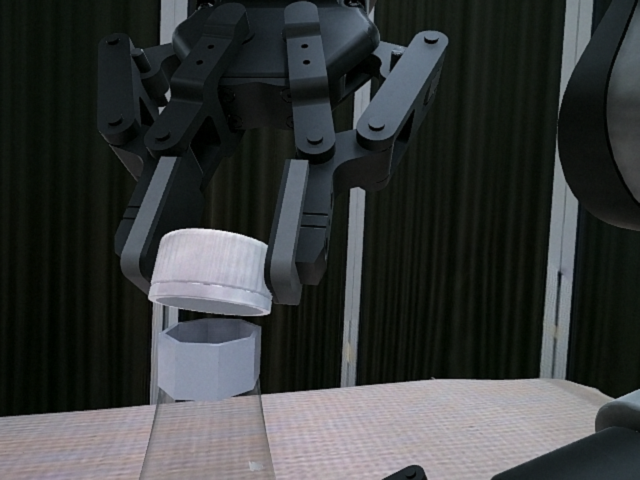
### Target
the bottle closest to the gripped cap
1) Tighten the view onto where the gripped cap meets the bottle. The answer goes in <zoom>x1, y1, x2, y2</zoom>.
<zoom>120, 170, 330, 380</zoom>
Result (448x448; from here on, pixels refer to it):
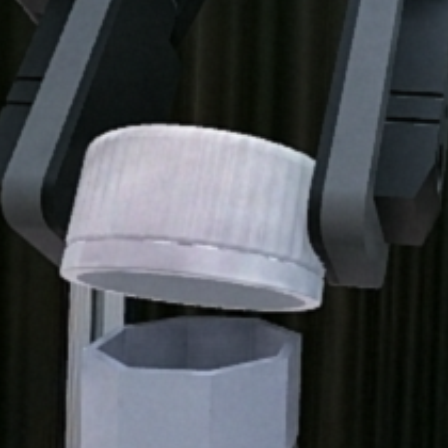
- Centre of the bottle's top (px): [197, 341]
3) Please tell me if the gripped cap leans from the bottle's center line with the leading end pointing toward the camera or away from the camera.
Toward
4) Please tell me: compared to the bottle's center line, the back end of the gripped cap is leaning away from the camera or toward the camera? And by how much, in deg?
Away, 20°
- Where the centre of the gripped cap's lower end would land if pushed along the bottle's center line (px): [193, 341]
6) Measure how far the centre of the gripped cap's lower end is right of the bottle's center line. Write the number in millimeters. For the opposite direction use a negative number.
-0.5
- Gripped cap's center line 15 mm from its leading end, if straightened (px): [198, 172]
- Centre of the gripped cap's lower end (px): [194, 292]
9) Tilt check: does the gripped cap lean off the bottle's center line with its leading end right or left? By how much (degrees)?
Left, 8°
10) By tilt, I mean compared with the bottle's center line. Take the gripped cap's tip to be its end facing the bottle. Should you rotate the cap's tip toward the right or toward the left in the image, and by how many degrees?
Toward the right, 8°
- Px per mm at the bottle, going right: 8.3
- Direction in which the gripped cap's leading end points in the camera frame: [-0.08, 0.95, -0.32]
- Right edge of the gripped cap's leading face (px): [319, 307]
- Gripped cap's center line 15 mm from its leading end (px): [215, 177]
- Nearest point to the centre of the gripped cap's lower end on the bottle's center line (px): [199, 292]
